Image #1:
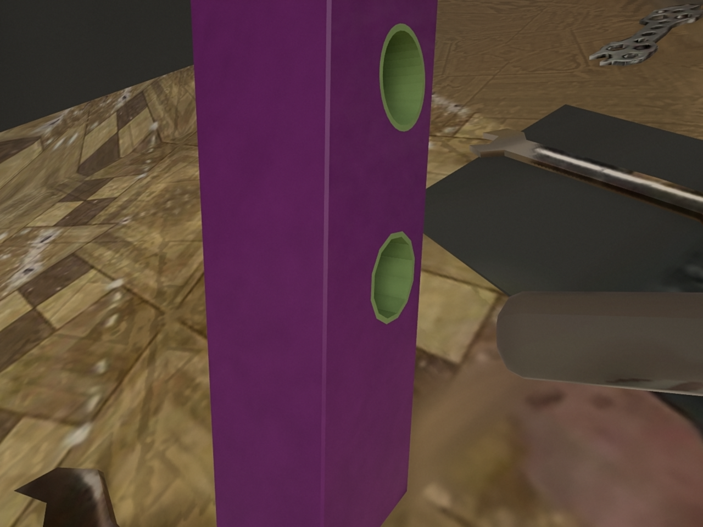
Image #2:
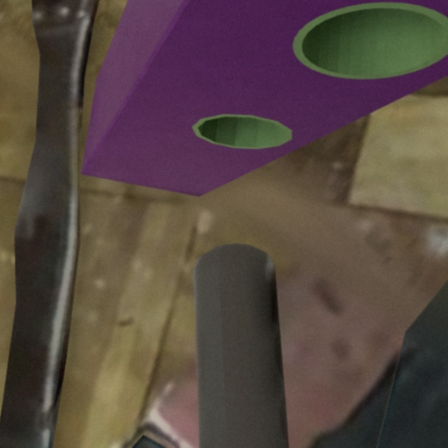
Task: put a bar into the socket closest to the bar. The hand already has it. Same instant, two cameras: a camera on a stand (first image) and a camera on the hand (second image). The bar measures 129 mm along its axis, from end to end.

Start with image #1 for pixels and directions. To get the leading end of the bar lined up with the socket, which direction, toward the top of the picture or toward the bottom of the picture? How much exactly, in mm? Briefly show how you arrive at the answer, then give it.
Leading end at [496, 332], socket at [394, 277]
Gap along the axis ≈ 25.0 mm
Pushed straight in, it lands at [401, 311]
Its miss has a component of 31.5 px toward the bottom of the picture
Scale that way ≈ 3.86 px/mm
Offset = 31.5 / 3.86 = 8.2 mm
Answer: up, 8.2 mm
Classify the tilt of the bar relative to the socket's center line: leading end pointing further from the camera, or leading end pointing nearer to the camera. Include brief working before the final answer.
If it were straight, the bar would be seen about 77° from end-on
It's seen about 80° from end-on
Its back end leans 80 - 77 = 3° further from the camera, so its leading end points nearer to the camera
Answer: nearer
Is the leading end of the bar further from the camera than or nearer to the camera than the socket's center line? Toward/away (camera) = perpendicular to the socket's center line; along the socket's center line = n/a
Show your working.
Image #1: leading end at [496, 332], socket at [394, 277]
Image #2: leading end at [233, 245], socket at [241, 133]
Let g be the gap along the axis, d the offset away from image #1's camera, and s the offset downward in image #1
s ≈ 8.2 mm
In image #1 it looks 25.8 mm out along the axis: 0.9 g + 0.44 d - 0.02 s = 25.8
In image #2 it looks 0.9 mm across the axis (right is positive): 0.76 d - 0.65 s = 0.9
Solving: g = 24.8 mm, d = 8.2 mm
Answer: further
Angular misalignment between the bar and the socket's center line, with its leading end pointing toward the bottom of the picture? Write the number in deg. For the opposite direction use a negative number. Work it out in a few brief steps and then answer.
Leading end at [496, 332]
30 mm back along its center line: [649, 342]
If it were straight, that would be at [649, 366]
The difference has a component of 24.2 px toward the top of the picture
At about 4.98 px/mm, that's 24.2 / 4.98 = 4.9 mm
Its back end leans asin(4.9 / 30) = 9° that way, so its leading end points toward the bottom of the picture
Answer: +9
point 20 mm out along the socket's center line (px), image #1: [472, 291]
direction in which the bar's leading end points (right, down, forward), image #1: [-0.88, 0.01, 0.47]
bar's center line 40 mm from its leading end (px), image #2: [241, 419]
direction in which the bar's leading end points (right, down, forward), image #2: [0.00, -0.96, 0.29]
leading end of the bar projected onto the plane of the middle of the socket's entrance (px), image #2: [243, 148]
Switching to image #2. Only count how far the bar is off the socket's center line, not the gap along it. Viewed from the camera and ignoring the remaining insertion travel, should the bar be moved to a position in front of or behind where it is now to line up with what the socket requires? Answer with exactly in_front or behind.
in_front
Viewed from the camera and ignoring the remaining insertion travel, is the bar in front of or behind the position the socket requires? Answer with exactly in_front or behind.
behind
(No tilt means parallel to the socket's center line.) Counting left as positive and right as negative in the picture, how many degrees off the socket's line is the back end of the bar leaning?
-8°
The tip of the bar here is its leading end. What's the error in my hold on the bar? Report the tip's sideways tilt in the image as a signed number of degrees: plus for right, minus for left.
-8°
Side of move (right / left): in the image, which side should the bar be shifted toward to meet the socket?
Left
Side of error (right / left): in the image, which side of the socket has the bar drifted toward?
Right
